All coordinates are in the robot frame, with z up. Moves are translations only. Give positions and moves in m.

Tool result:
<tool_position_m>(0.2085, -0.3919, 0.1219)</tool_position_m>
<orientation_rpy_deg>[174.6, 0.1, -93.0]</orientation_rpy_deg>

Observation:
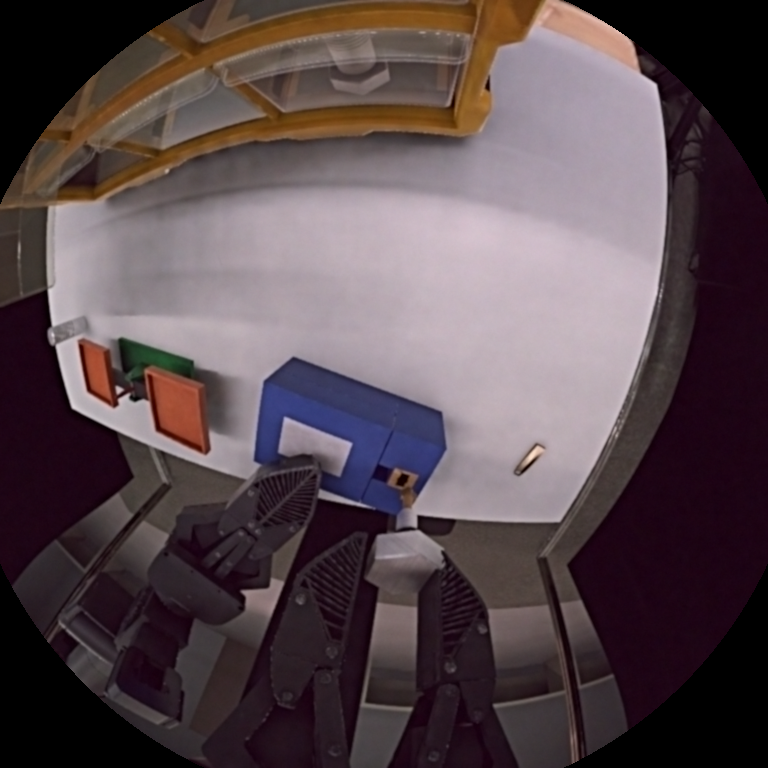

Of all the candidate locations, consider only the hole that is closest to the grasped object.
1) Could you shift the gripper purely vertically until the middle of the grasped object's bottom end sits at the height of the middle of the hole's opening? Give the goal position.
(0.2085, -0.3919, 0.1105)

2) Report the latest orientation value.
[174.6, 0.1, -93.0]

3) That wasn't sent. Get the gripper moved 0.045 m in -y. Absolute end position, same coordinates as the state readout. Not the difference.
(0.2085, -0.4369, 0.1219)
